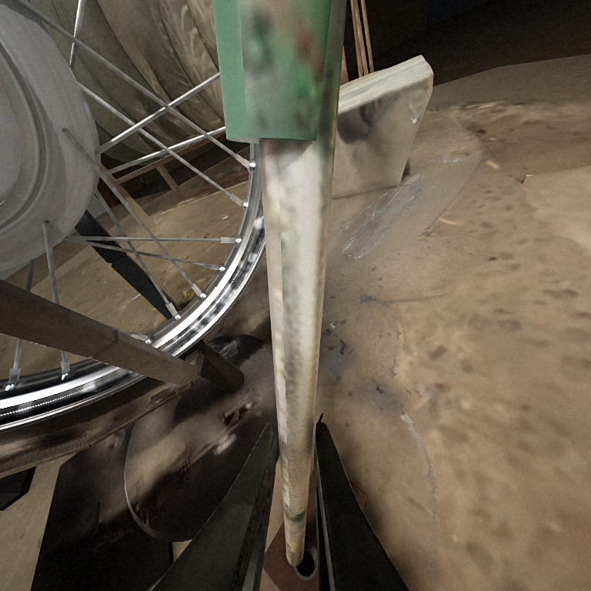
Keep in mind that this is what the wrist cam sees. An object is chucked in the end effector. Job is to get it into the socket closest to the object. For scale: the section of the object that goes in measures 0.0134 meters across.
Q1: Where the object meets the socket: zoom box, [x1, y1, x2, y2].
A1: [240, 491, 340, 591]
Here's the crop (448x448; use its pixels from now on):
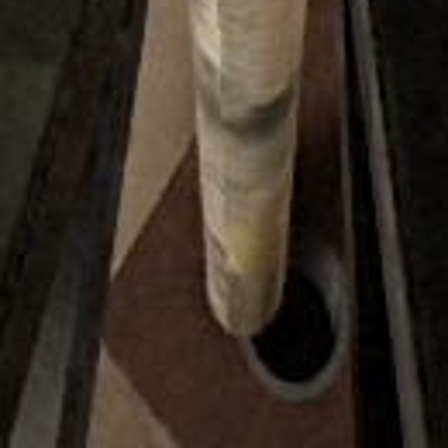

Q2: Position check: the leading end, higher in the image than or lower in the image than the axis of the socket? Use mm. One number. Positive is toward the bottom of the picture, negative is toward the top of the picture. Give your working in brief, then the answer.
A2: Leading end at [245, 277], socket at [293, 307]
Gap along the axis ≈ 1.4 mm
Pushed straight in, it lands at [245, 279]
Its miss has a component of 28.4 px toward the top of the picture
Scale that way ≈ 8.74 px/mm
Offset = 28.4 / 8.74 = 3.2 mm
So: -3.2

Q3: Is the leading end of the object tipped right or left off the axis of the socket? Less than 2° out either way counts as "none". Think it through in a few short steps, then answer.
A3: Leading end at [245, 277]
50 mm back along its center line: [247, 188]
If it were straight, that would be at [249, 194]
The difference has a component of 1.9 px left
At about 6.68 px/mm, that's 1.9 / 6.68 = 0.3 mm
Its tail end leans asin(0.3 / 50) = 0° that way
So: none

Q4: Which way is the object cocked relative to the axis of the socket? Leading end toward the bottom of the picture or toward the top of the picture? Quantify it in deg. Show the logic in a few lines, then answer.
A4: Leading end at [245, 277]
50 mm back along its center line: [247, 188]
If it were straight, that would be at [249, 194]
The difference has a component of 5.8 px toward the top of the picture
At about 9.63 px/mm, that's 5.8 / 9.63 = 0.6 mm
Its tail end leans asin(0.6 / 50) = 1° that way, so its leading end points toward the bottom of the picture
So: 1° down

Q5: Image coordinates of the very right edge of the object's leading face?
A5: [284, 277]

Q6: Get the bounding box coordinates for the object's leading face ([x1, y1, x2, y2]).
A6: [207, 221, 283, 336]

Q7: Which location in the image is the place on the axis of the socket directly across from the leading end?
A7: [293, 306]
